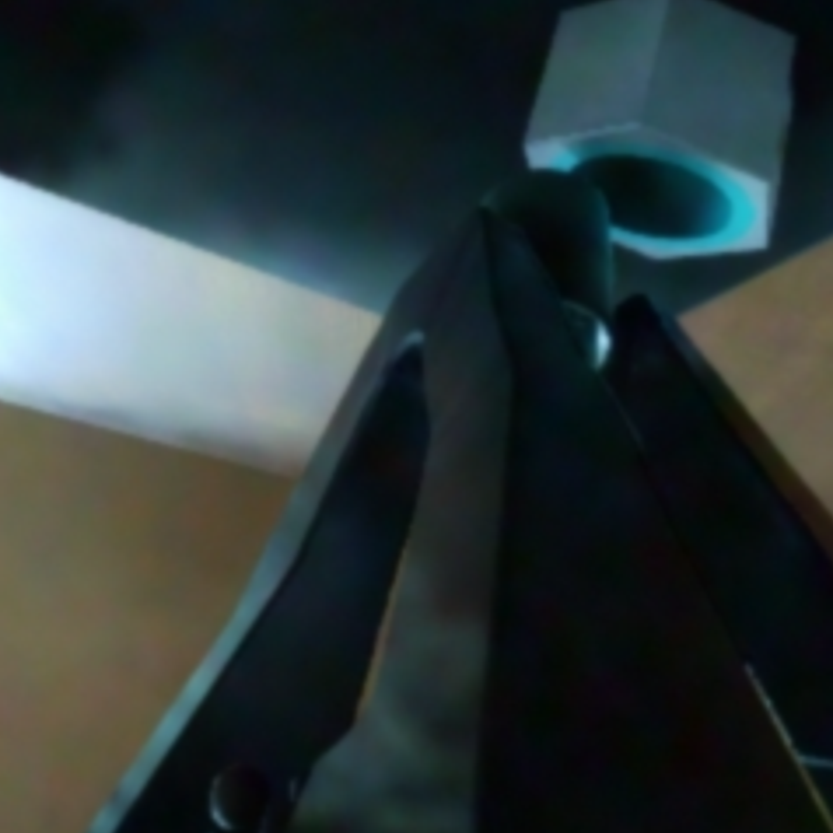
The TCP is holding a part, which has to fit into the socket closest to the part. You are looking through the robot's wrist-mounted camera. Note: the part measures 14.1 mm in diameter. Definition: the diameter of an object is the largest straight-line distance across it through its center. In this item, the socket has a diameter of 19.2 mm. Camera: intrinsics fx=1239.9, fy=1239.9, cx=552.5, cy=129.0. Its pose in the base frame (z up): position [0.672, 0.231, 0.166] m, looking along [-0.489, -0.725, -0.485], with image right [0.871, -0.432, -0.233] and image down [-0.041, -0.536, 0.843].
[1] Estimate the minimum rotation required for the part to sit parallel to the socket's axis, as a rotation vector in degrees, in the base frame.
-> [16, -23, 0]
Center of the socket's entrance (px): (648, 199)
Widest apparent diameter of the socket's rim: 172 px
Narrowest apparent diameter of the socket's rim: 78 px
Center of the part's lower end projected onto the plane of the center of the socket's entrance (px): (557, 164)
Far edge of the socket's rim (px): (636, 234)
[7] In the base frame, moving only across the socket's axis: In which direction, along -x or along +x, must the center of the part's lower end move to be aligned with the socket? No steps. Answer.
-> +x
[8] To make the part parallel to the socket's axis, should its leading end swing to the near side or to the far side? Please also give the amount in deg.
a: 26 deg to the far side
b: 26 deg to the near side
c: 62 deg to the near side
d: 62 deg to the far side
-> b
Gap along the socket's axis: 6.6 mm
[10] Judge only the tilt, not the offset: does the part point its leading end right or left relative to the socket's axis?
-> Left
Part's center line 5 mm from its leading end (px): (544, 247)
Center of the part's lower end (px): (543, 216)
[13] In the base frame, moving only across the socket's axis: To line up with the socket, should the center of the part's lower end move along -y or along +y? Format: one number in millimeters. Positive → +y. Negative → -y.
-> -8.1
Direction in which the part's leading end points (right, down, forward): [-0.02, -0.59, 0.81]
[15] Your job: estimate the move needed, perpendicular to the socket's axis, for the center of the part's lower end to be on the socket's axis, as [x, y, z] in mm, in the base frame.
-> [7.6, -8.1, 0.0]
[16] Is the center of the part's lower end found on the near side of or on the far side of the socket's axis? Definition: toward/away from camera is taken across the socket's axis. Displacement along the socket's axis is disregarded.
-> Near side
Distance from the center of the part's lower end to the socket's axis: 11.1 mm
